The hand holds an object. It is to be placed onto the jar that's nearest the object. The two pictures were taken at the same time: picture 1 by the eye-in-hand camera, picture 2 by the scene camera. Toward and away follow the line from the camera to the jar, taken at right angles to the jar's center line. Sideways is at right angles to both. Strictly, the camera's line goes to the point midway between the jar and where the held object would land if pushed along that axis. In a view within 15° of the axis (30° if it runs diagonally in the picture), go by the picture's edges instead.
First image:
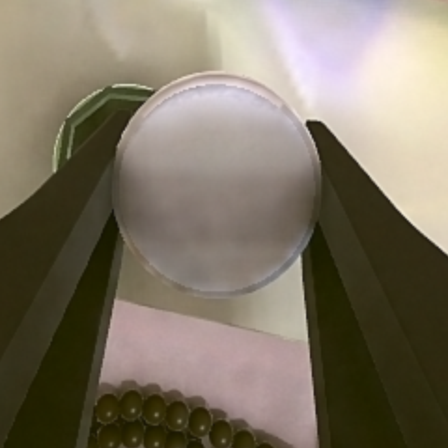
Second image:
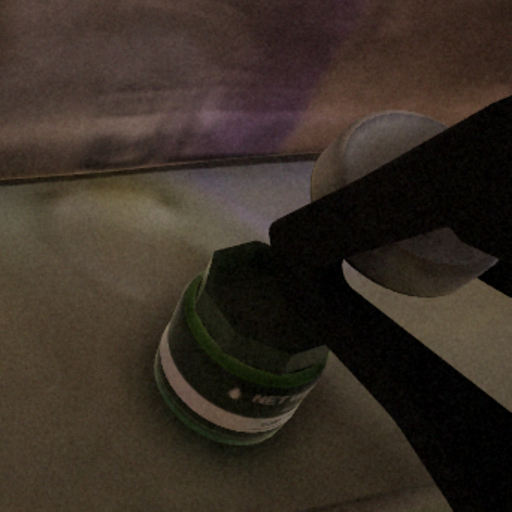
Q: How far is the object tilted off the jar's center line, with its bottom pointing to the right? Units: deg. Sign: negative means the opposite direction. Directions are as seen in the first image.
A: 7
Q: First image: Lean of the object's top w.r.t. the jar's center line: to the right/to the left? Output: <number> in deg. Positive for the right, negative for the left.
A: -7
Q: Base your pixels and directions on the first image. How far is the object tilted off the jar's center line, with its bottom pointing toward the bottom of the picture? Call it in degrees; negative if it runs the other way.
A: -12
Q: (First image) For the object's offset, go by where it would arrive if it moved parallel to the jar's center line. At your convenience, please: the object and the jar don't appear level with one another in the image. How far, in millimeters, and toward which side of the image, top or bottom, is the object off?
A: Toward the bottom, 4.3 mm
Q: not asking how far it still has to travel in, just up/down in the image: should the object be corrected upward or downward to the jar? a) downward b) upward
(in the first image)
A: b
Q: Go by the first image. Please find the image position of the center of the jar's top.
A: (125, 152)
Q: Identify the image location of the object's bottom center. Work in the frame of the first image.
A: (216, 172)
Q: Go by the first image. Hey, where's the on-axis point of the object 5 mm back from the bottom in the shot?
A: (216, 178)
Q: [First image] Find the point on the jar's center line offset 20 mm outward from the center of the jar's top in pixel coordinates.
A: (124, 143)
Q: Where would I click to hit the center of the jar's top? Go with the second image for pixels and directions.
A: (273, 294)
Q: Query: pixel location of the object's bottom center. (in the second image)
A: (396, 212)
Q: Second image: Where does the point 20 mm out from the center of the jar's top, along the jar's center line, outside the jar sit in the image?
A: (316, 220)
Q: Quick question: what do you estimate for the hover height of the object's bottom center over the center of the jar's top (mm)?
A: 21.0 mm
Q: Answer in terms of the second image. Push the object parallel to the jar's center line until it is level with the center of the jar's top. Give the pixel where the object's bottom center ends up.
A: (346, 289)
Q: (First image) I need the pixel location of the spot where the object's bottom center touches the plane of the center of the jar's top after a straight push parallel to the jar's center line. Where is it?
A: (202, 177)
